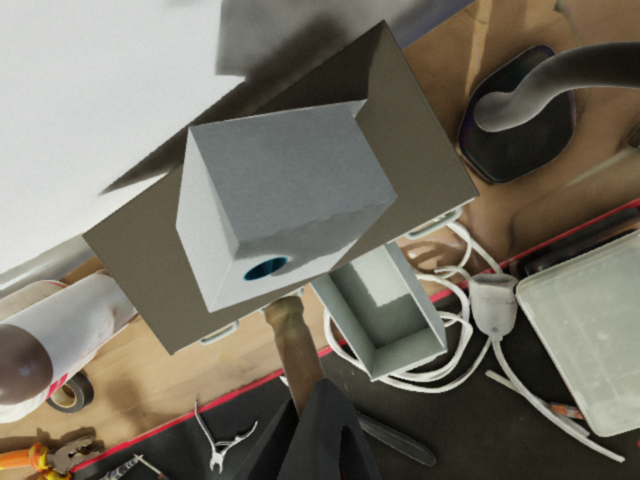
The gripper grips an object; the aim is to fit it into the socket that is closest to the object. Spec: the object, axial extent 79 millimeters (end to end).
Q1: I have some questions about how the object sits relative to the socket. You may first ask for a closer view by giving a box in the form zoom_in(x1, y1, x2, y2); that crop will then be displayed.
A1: zoom_in(190, 210, 390, 410)
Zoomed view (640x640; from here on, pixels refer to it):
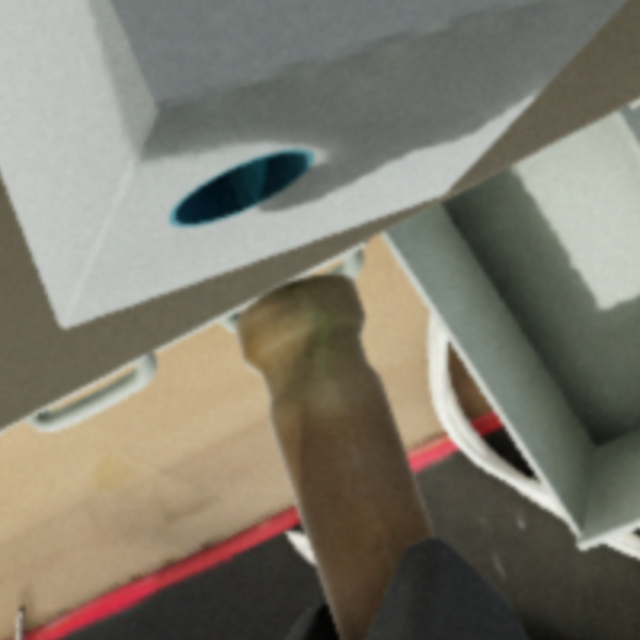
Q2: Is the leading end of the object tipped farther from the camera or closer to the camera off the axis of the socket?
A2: farther
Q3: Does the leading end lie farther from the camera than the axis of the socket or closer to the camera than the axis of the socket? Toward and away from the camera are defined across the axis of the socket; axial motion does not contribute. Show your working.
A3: Leading end at x=291, y=296, socket at x=242, y=189
Gap along the axis ≈ 10.9 mm
Pushed straight in, it lands at x=252, y=207
Its miss has a component of 21.3 px farther from the camera
Scale that way ≈ 2.39 px/mm
Offset = 21.3 / 2.39 = 8.9 mm
=> farther
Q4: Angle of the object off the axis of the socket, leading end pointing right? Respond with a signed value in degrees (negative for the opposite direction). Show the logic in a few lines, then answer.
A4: Leading end at x=291, y=296
20 mm back along its center line: x=356, y=468
If it were straight, that would be at x=366, y=467
The difference has a component of 9.1 px left
At about 9.67 px/mm, that's 9.1 / 9.67 = 0.9 mm
Its tail end leans asin(0.9 / 20) = 3° that way, so its leading end points right
=> 3
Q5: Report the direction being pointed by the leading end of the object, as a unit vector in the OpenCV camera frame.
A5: [-0.37, -0.83, 0.41]
